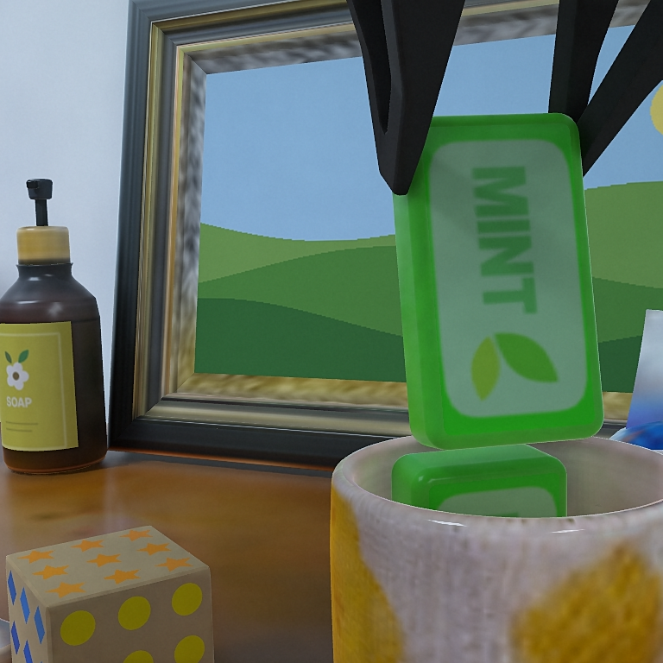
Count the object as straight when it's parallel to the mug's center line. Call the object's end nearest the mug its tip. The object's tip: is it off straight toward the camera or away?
Toward, by 9°.
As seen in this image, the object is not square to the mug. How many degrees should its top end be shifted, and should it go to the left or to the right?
4 degrees, to the right
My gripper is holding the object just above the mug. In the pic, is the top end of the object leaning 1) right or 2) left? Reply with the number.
2
